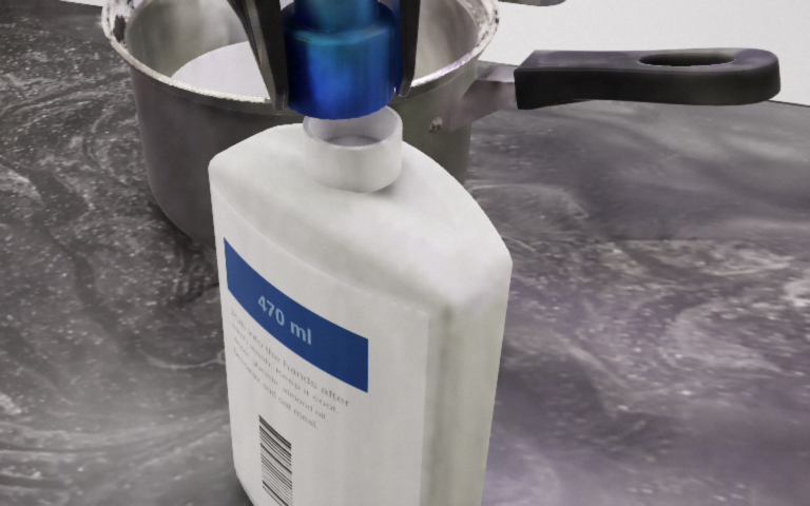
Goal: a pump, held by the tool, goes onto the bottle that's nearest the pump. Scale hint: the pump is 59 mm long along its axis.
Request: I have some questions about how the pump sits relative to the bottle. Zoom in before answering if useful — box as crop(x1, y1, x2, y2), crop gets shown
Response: crop(270, 0, 480, 210)
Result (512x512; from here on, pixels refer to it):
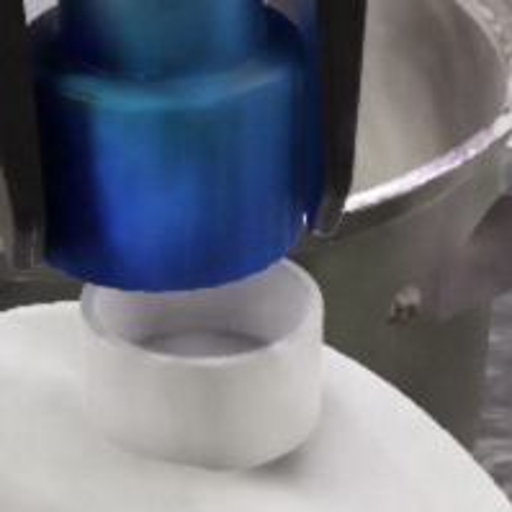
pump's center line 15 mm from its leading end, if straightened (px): [161, 98]
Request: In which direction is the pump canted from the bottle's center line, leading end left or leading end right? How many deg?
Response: 0 degrees
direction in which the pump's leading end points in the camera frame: [-0.02, 0.80, 0.60]
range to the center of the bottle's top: 29.4 cm
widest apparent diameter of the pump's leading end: 283 px
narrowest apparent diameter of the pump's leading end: 136 px
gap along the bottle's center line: 7.4 mm
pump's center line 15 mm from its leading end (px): [160, 98]
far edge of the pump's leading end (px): [163, 159]
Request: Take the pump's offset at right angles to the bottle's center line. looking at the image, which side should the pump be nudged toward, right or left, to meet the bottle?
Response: right
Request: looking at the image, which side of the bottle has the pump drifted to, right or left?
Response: left
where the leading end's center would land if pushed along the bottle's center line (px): [164, 285]
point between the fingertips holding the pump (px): [191, 227]
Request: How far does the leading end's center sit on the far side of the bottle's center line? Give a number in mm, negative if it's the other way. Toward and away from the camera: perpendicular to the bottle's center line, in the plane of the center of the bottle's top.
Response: 2.9
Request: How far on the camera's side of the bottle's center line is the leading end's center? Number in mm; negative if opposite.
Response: -2.9
